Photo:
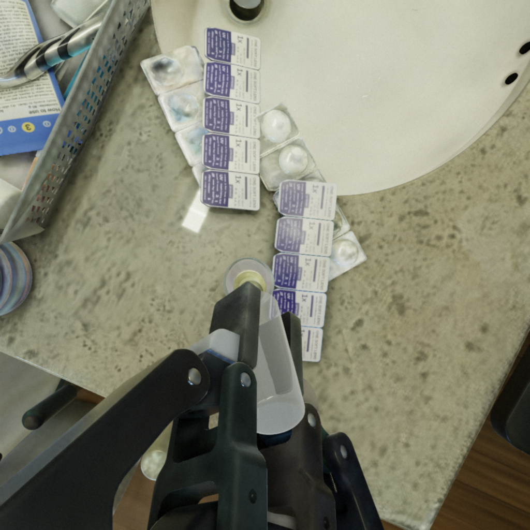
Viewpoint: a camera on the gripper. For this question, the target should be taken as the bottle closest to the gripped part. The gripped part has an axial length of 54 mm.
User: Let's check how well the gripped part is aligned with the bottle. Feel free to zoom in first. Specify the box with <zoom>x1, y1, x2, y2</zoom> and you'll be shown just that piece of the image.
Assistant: <zoom>190, 250, 330, 390</zoom>
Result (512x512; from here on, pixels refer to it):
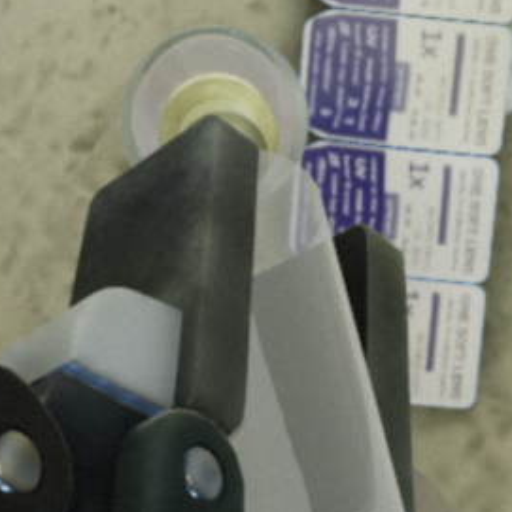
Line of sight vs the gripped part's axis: 40°
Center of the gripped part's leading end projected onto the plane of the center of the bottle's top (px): [234, 204]
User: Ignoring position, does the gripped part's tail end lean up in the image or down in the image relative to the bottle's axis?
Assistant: Down
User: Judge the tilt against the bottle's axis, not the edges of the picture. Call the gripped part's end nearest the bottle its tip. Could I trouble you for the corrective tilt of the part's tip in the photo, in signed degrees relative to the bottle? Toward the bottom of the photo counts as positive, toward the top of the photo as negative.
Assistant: +30°
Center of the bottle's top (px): [222, 157]
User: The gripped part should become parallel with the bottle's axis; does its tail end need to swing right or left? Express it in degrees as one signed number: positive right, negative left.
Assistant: -5
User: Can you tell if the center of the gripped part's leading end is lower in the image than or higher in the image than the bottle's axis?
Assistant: Lower
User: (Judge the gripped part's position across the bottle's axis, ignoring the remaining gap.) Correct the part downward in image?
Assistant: No
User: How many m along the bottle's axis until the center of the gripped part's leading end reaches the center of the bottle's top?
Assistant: Unclear from nearly end-on: probably 0.0030 to 0.0210 m. A look from the side would help.
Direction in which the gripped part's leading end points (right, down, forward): [-0.13, -0.53, 0.84]
